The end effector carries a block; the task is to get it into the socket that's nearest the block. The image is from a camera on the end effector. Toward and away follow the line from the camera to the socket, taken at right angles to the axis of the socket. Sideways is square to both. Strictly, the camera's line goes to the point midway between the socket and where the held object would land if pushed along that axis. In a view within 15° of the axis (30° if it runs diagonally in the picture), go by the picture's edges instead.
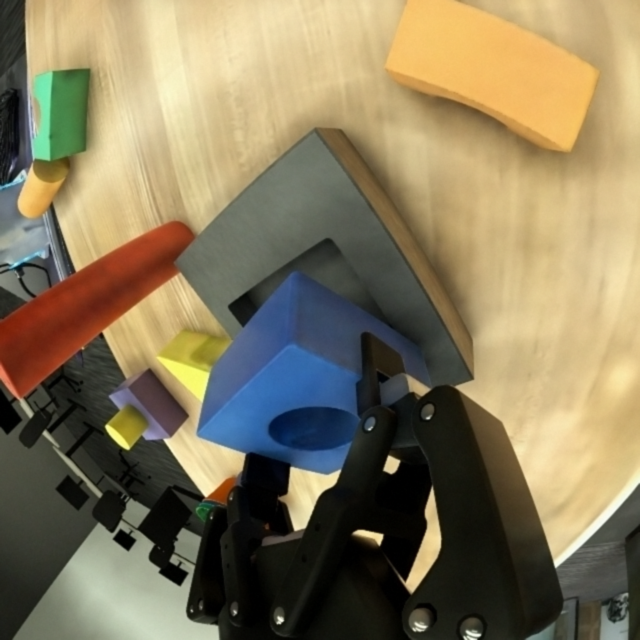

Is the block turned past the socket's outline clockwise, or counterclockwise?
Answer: counterclockwise

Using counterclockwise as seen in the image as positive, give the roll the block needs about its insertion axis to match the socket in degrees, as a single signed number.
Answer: -12

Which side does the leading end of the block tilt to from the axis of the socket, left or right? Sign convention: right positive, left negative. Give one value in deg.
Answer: -24

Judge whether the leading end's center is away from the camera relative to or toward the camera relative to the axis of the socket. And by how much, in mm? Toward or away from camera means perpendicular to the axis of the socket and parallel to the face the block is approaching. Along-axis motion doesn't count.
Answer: toward, 2.9 mm

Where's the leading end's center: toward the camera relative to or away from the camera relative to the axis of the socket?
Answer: toward
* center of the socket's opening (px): [315, 335]
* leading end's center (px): [313, 361]
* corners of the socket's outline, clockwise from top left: [225, 306], [329, 234], [419, 368], [306, 404]
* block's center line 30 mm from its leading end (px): [315, 415]
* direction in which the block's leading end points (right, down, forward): [-0.03, -0.67, 0.74]
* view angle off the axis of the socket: 41°
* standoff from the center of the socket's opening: 19.9 mm
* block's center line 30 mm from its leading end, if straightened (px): [287, 404]
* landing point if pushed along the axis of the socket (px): [327, 338]
